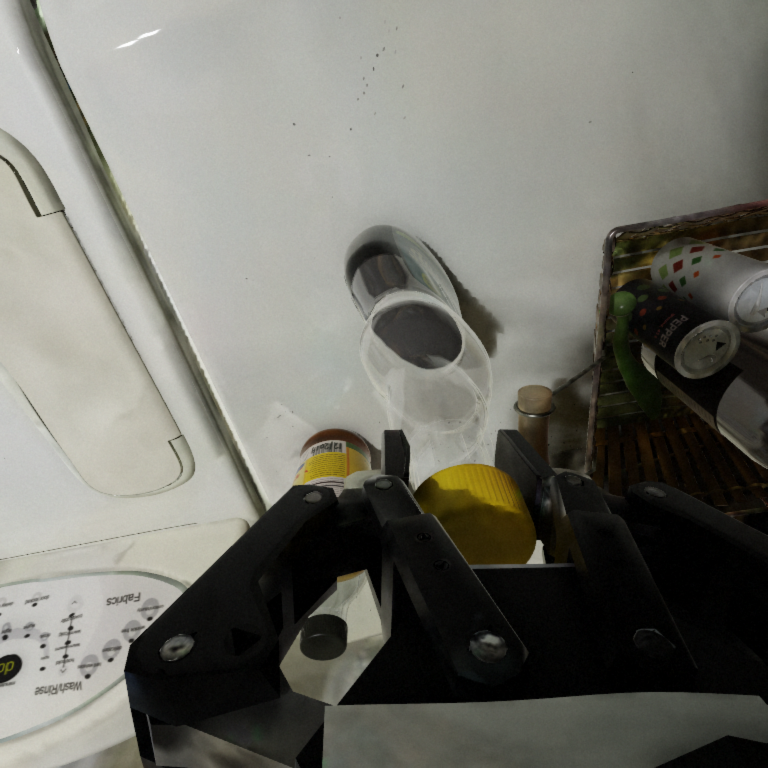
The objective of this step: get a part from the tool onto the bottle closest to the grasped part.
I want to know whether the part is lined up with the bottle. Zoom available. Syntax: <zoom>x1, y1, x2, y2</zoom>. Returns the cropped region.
<zoom>360, 390, 550, 580</zoom>
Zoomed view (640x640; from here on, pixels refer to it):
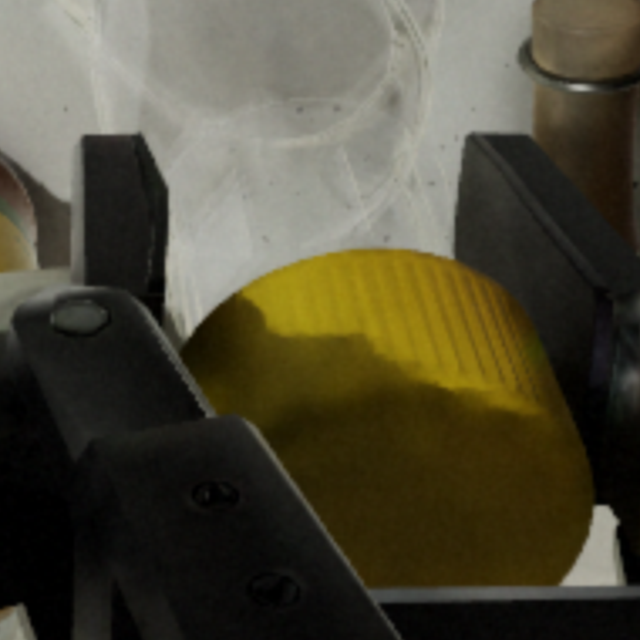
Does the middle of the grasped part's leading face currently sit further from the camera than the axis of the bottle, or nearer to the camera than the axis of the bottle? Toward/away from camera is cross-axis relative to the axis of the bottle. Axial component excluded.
nearer
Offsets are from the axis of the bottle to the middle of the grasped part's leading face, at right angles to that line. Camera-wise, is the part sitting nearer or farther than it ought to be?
nearer
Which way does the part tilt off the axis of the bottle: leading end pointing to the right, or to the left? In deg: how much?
0 degrees
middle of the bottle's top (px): [330, 344]
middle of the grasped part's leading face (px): [353, 394]
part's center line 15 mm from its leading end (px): [390, 525]
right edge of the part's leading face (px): [541, 348]
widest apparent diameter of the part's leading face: 381 px
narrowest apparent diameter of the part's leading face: 273 px
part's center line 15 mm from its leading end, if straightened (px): [390, 527]
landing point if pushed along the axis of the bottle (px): [329, 310]
